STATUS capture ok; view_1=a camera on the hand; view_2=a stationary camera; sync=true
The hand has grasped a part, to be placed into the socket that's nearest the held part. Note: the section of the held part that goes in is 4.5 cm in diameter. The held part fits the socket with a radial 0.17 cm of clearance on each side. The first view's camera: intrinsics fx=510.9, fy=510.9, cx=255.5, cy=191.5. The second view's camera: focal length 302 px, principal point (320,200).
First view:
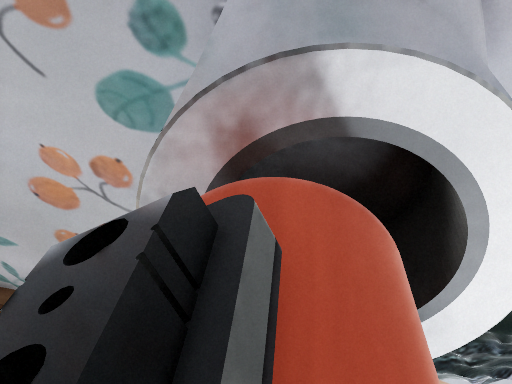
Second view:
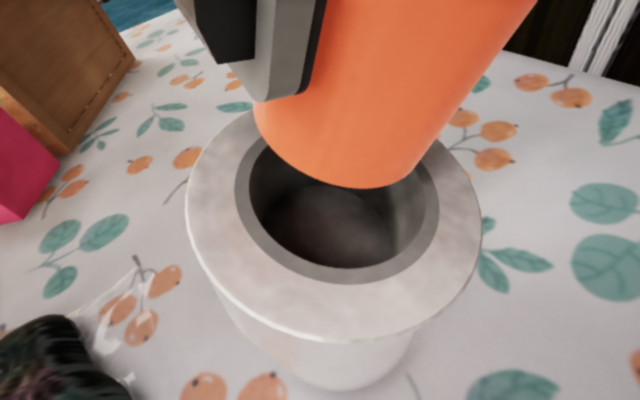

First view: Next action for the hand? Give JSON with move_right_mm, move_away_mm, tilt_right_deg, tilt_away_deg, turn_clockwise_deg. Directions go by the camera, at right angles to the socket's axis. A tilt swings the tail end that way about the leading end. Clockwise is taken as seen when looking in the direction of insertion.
{"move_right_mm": 11.4, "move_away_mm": 0.3, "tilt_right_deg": -1, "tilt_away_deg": 7, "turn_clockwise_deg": 0}
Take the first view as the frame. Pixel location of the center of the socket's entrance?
(336,246)
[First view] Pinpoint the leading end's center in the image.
(273,287)
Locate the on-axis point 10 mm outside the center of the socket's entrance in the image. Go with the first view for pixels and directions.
(338,283)
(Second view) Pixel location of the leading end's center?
(339,122)
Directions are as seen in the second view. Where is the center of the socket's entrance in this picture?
(338,184)
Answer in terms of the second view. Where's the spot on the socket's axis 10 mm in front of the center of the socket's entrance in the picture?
(344,159)
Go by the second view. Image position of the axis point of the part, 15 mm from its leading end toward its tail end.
(357,70)
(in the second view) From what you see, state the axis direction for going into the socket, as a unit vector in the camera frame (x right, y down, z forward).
[-0.10, 0.57, 0.82]
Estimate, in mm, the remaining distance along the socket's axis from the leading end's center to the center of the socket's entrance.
12.0 mm
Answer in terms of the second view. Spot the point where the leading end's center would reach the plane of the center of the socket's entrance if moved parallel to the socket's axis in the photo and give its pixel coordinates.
(333,153)
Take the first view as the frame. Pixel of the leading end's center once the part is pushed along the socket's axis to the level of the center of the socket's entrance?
(277,243)
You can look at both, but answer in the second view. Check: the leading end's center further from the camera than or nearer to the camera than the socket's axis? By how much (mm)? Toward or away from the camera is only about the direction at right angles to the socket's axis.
10.9 mm further
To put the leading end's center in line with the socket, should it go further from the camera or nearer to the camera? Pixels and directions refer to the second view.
Nearer
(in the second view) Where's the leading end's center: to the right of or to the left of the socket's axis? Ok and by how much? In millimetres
3.5 mm left
